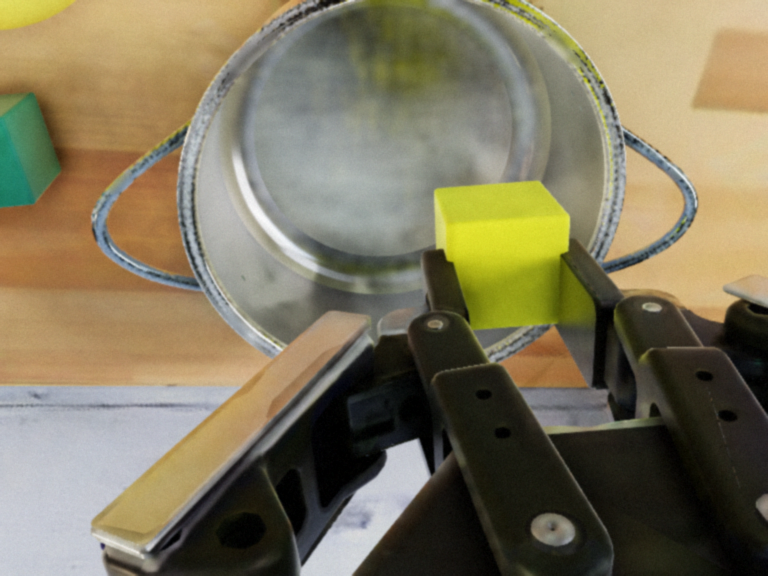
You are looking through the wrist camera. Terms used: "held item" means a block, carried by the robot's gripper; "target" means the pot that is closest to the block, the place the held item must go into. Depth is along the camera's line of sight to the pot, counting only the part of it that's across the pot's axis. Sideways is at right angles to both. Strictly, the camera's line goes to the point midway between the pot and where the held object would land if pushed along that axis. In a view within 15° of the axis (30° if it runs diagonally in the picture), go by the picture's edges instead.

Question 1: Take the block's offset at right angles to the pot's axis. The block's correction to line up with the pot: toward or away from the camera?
Toward

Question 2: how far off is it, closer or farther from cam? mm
farther, 9 mm

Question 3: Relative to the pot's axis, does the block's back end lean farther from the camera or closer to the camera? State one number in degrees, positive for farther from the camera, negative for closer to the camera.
-8

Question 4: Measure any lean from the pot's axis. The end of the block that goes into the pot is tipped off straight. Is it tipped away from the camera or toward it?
away

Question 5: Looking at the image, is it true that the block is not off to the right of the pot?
No

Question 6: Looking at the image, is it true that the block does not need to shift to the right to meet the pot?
Yes

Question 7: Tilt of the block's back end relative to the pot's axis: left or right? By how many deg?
1° left

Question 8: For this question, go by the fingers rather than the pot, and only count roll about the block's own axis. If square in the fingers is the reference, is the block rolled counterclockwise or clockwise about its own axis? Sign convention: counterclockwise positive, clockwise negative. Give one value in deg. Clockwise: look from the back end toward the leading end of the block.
0
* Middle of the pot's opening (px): (406, 216)
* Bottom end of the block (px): (486, 233)
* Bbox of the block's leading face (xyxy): [433, 179, 540, 283]
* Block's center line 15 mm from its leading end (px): (496, 253)
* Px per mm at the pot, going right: 3.4
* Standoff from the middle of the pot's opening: 12 mm
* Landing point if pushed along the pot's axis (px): (477, 215)
